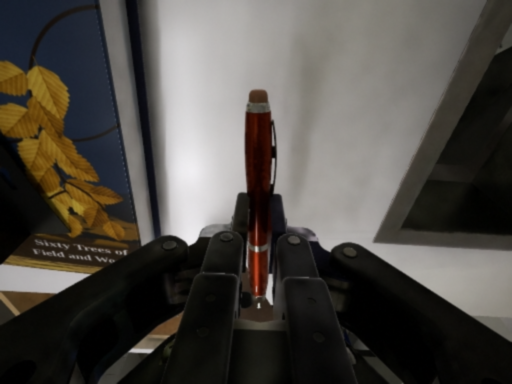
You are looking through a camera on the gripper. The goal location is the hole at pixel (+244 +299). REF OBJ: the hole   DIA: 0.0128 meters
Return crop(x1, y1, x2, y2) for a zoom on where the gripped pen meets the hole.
crop(230, 250, 330, 350)
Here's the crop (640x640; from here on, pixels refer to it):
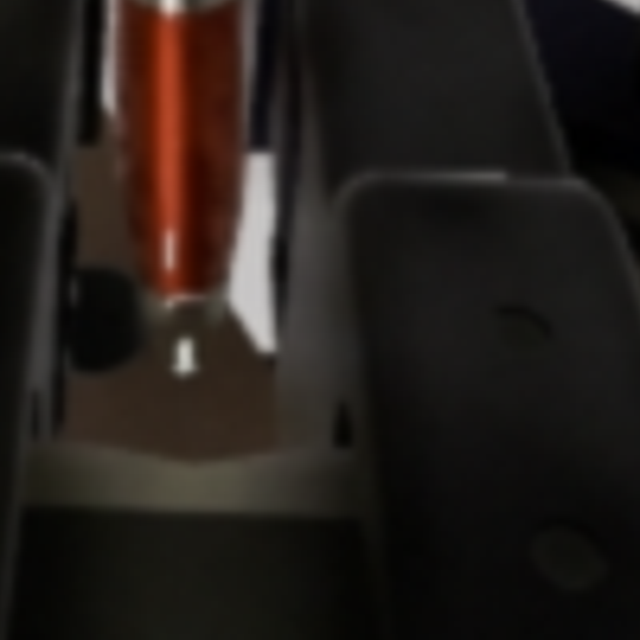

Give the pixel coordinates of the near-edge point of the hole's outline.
[92, 372]

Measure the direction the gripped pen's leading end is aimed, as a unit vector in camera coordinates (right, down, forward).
[0.01, 0.87, 0.49]

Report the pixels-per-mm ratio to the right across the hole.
8.9

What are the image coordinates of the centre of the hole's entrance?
[93, 317]

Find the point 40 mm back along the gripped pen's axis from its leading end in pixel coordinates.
[179, 75]

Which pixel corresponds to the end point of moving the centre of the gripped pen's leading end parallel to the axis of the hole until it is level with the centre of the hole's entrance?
[182, 403]

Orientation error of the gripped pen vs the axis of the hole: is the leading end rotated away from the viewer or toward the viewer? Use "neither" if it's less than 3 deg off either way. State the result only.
toward

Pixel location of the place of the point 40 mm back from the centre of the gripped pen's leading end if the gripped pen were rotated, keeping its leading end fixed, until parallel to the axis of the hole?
[187, 115]

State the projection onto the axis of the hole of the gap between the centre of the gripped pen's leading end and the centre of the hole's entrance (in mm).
8.9 mm

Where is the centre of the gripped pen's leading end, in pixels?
[183, 358]

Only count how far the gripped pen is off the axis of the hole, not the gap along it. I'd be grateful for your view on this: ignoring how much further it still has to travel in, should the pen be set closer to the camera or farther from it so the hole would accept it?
farther

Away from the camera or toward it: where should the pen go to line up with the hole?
Away from it

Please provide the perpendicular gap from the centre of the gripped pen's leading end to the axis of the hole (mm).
14.1 mm
